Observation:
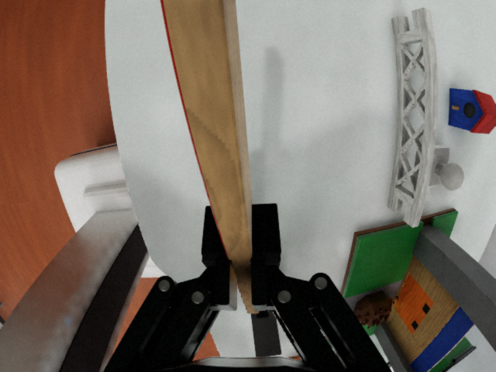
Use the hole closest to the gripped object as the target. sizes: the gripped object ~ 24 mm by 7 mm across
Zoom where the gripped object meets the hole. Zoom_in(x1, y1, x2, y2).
zoom_in(190, 220, 330, 360)
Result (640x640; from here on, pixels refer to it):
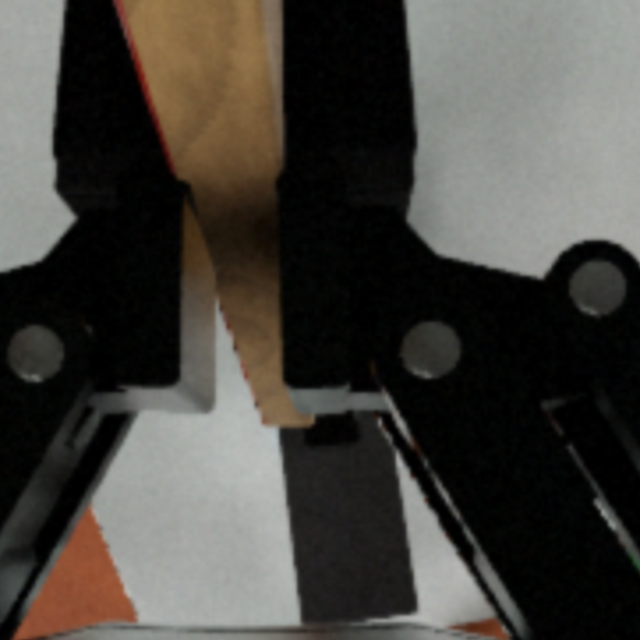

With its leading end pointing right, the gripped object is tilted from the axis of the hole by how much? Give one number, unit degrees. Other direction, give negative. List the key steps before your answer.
Leading end at (288, 344)
50 mm back along its center line: (264, 209)
If it were straight, that would be at (275, 236)
The difference has a component of 11.4 px left
At about 10.65 px/mm, that's 11.4 / 10.65 = 1.1 mm
Its rear end leans asin(1.1 / 50) = 1° that way, so its leading end points right
So: 1

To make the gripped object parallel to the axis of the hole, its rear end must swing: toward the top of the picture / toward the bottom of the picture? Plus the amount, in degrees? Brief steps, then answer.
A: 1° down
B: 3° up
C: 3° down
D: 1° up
Leading end at (288, 344)
50 mm back along its center line: (264, 209)
If it were straight, that would be at (275, 236)
The difference has a component of 28.3 px toward the top of the picture
At about 9.87 px/mm, that's 28.3 / 9.87 = 2.9 mm
Its rear end leans asin(2.9 / 50) = 3° that way, so its leading end points toward the bottom of the picture
So: C

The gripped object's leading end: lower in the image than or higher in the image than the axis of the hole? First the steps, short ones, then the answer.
Leading end at (288, 344), hole at (323, 368)
Gap along the axis ≈ 25.6 mm
Pushed straight in, it lands at (291, 376)
Its miss has a component of 7.2 px toward the bottom of the picture
Scale that way ≈ 5.88 px/mm
Offset = 7.2 / 5.88 = 1.2 mm
So: lower

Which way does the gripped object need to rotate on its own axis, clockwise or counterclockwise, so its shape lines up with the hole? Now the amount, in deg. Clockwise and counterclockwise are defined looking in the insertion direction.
counterclockwise, 6°
